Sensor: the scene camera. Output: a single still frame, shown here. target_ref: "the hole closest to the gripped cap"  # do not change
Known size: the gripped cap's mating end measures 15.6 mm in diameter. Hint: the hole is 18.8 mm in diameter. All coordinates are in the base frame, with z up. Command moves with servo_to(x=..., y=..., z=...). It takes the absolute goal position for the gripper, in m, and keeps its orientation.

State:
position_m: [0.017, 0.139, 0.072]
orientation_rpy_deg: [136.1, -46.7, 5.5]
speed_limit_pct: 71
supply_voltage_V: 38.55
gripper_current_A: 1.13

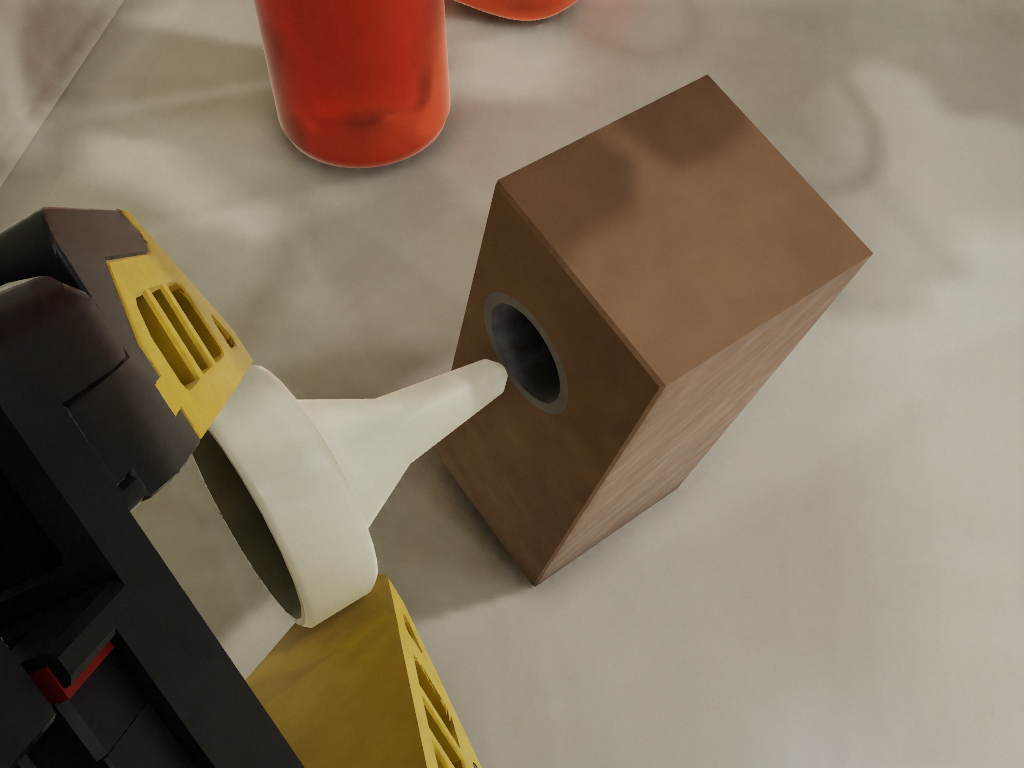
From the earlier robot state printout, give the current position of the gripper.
[0.017, 0.139, 0.072]
